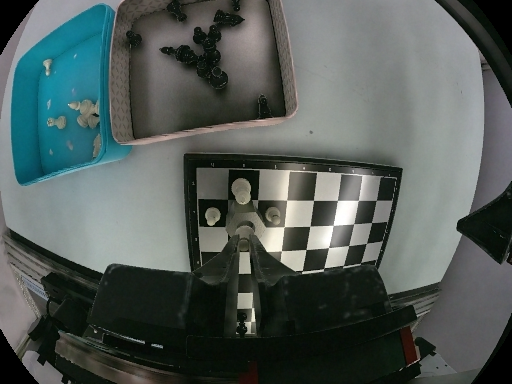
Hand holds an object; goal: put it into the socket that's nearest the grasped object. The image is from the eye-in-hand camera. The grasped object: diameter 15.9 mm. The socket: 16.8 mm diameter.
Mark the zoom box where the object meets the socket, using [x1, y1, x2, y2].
[200, 200, 300, 300]
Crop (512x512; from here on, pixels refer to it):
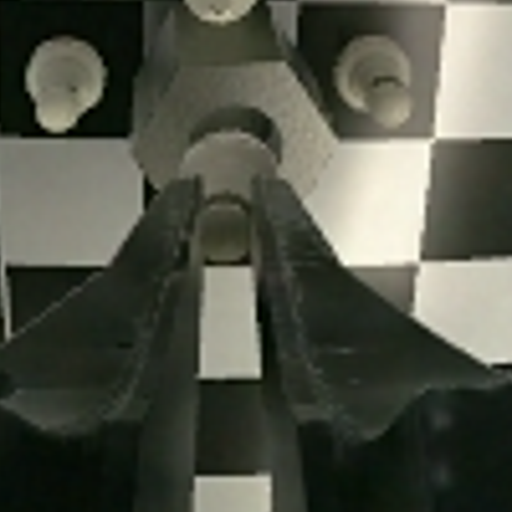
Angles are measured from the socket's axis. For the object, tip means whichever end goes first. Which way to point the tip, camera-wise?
Toward the camera.
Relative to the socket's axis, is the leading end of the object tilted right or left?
Right
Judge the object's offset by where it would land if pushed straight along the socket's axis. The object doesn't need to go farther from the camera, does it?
Yes, it does.
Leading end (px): [230, 177]
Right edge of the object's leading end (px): [281, 171]
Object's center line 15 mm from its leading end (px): [225, 217]
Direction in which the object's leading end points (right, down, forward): [0.00, -0.17, 0.98]
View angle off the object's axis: 22 degrees
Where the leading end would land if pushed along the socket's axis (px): [223, 132]
